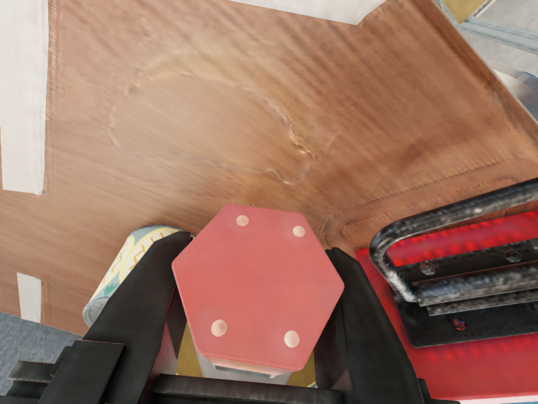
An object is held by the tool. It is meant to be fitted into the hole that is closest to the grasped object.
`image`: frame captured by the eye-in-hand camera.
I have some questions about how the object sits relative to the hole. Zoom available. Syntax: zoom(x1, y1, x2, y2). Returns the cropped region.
zoom(130, 174, 360, 404)
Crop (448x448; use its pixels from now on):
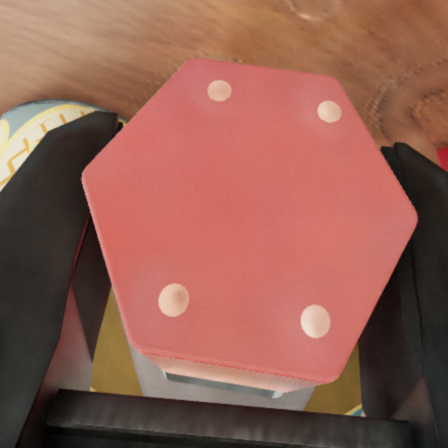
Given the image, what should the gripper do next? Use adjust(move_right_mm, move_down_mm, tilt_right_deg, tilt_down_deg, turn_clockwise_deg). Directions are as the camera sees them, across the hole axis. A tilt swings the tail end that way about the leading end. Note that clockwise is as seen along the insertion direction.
adjust(-0.1, -0.5, 1, -3, 0)
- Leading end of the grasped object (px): (239, 266)
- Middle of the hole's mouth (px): (234, 284)
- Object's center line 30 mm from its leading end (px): (247, 217)
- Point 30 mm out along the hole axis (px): (244, 240)
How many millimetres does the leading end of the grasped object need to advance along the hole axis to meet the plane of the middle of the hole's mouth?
Unclear when looking along the axis: about 8 to 21 mm. A side view would settle it.
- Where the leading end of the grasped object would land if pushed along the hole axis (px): (234, 286)
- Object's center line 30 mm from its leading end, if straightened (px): (252, 208)
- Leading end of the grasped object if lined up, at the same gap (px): (239, 263)
